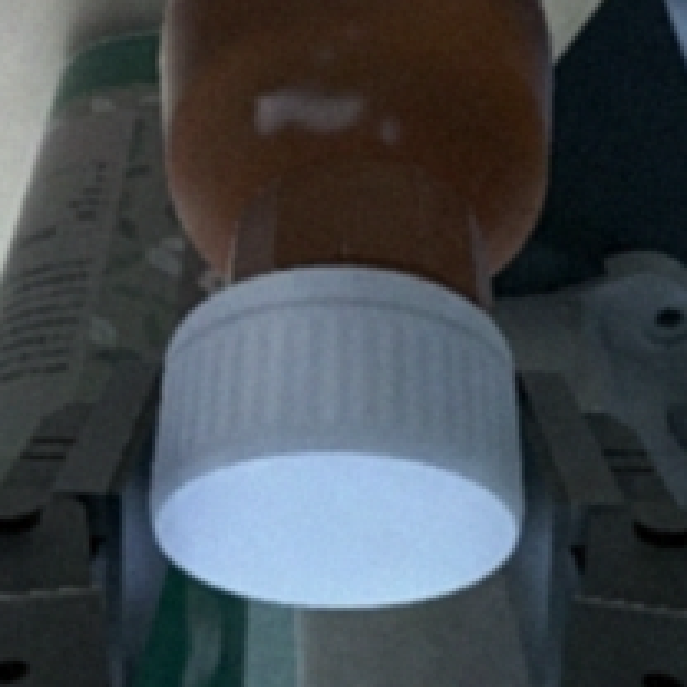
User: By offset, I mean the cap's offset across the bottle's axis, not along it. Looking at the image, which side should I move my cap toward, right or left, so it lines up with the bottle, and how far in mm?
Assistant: Right, 2 mm
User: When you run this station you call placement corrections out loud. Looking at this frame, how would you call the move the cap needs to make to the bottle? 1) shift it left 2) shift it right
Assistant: 2
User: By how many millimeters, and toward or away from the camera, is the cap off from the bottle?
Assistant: 6 mm toward the camera.
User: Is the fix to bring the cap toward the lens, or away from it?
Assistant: Away from the lens, 6 mm.
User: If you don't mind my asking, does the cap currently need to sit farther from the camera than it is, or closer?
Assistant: farther
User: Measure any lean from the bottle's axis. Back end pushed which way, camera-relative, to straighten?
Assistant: Toward the camera.
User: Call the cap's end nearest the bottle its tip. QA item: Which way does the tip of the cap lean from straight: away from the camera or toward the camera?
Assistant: The tip leans 10.0° toward the camera.
